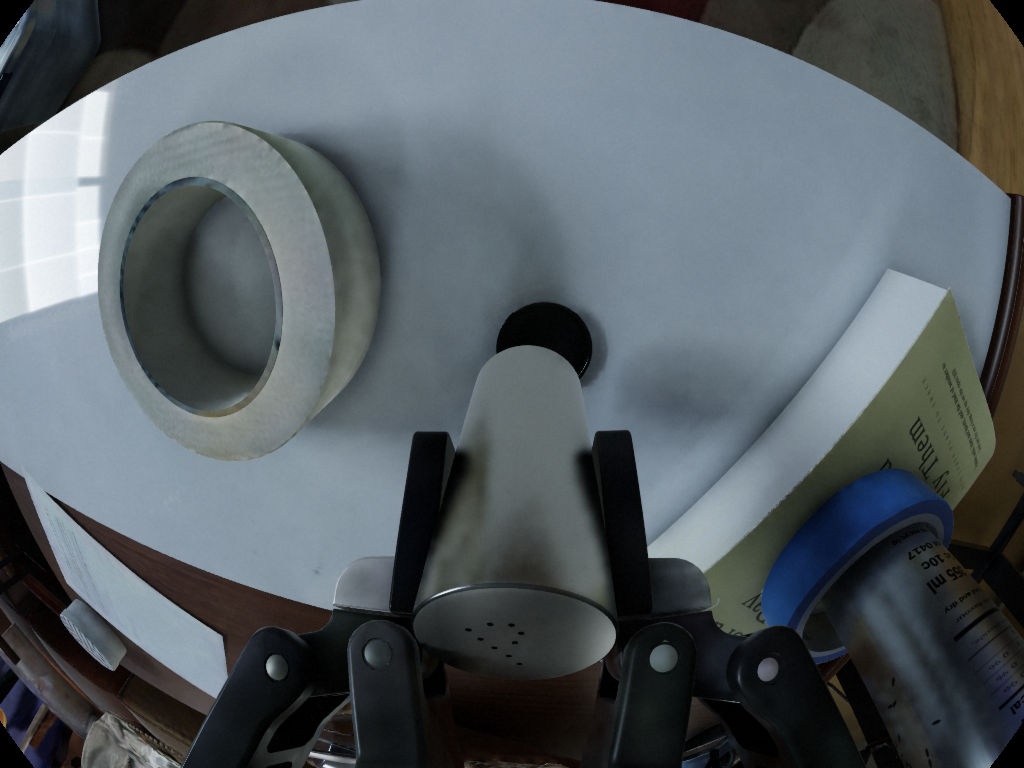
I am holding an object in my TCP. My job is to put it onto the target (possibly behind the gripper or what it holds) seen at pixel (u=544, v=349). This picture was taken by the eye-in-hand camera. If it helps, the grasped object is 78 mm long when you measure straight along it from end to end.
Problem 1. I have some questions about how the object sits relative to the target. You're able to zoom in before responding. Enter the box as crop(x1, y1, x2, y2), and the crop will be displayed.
crop(290, 178, 880, 768)
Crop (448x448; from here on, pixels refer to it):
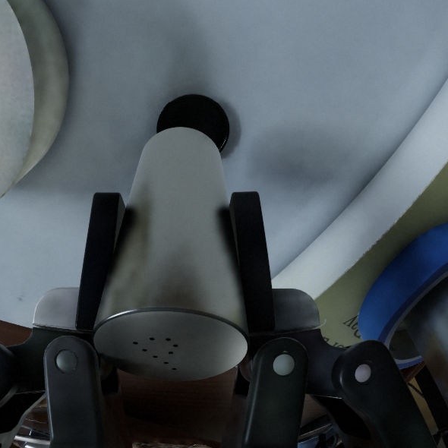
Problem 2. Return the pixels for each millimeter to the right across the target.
2.2
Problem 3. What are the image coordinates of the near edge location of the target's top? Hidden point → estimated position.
(192, 94)
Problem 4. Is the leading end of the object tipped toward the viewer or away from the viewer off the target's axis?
toward
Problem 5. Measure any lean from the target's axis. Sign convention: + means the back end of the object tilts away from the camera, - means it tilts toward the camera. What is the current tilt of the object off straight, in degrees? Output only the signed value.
+7
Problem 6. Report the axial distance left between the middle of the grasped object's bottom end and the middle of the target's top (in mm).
22.5
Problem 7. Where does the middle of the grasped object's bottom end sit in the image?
(180, 164)
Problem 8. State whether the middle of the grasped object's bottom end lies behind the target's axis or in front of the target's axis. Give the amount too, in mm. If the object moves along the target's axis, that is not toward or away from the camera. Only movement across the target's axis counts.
7.2 mm behind
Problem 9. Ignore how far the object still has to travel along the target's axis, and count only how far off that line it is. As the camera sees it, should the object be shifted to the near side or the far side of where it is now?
the near side
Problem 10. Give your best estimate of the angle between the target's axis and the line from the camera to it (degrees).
16
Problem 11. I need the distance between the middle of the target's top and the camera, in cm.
14.3 cm
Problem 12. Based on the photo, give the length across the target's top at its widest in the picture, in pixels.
73
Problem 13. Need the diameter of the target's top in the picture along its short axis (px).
70
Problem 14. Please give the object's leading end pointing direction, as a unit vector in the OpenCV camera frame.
[0.06, -0.46, 0.89]
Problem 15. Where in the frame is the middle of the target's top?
(193, 130)
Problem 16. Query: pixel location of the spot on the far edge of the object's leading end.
(181, 198)
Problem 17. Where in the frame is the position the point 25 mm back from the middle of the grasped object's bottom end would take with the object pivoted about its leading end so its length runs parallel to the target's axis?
(179, 194)
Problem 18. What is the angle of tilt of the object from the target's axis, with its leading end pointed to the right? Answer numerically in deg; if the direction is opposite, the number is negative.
1
